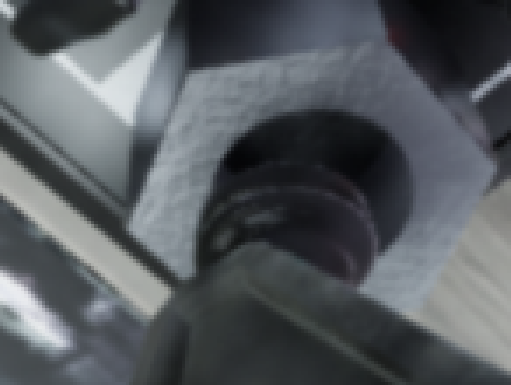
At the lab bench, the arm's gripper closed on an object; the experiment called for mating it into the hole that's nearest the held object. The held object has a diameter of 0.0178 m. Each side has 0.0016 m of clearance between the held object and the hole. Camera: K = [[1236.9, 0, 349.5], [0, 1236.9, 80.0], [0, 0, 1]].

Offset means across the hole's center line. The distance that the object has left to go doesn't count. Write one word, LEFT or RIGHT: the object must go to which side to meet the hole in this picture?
RIGHT

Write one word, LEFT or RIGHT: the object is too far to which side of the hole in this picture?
LEFT

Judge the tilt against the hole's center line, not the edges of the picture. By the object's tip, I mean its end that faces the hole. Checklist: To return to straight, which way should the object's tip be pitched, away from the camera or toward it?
The tip should be pitched 12° away from the camera.

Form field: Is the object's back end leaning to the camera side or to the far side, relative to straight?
The back end leans 12° to the far side.

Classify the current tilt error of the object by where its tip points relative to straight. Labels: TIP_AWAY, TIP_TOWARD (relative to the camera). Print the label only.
TIP_TOWARD
